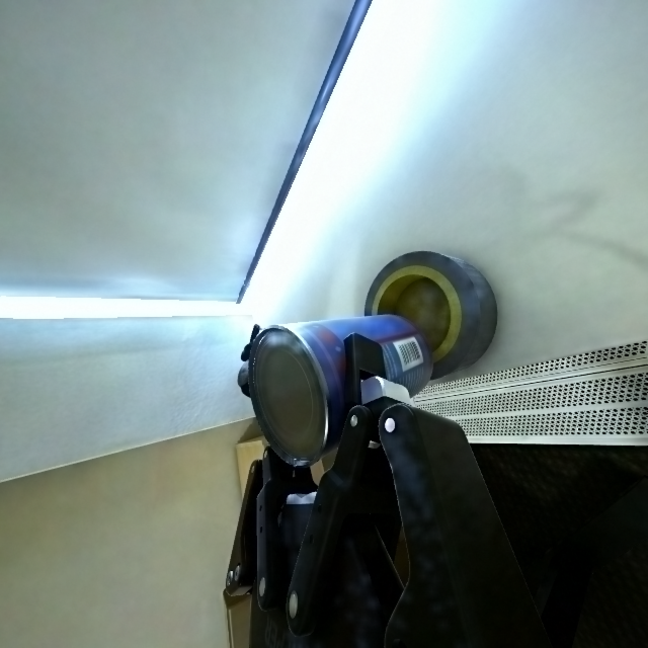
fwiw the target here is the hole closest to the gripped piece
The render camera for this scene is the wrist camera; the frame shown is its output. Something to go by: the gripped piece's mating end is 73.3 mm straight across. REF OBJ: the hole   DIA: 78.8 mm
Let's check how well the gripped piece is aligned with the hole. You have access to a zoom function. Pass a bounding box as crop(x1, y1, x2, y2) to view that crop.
crop(190, 180, 500, 490)
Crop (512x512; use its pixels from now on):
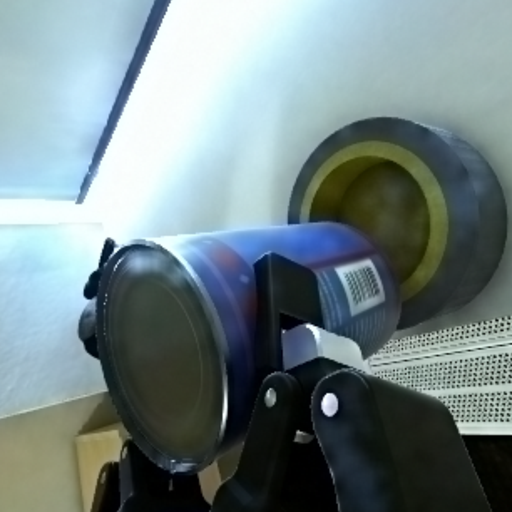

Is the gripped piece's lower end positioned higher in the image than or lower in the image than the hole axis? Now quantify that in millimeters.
33.9 mm lower

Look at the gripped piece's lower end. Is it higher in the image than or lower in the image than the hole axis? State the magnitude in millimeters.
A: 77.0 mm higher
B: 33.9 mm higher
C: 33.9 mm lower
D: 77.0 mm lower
C

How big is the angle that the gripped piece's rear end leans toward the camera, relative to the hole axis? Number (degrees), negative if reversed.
9.3

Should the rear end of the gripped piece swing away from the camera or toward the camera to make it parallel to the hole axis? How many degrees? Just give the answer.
9.3° away

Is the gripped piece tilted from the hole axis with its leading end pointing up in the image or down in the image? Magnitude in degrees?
3.8° up
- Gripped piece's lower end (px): (330, 290)
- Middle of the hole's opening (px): (360, 225)
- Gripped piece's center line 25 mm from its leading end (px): (303, 299)
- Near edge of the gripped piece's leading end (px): (401, 287)
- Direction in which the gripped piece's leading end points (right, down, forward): [0.72, -0.08, 0.69]
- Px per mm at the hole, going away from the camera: 1.5
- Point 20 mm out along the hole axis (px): (337, 226)
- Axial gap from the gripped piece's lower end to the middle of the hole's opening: 28.3 mm
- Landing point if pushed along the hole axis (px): (363, 284)
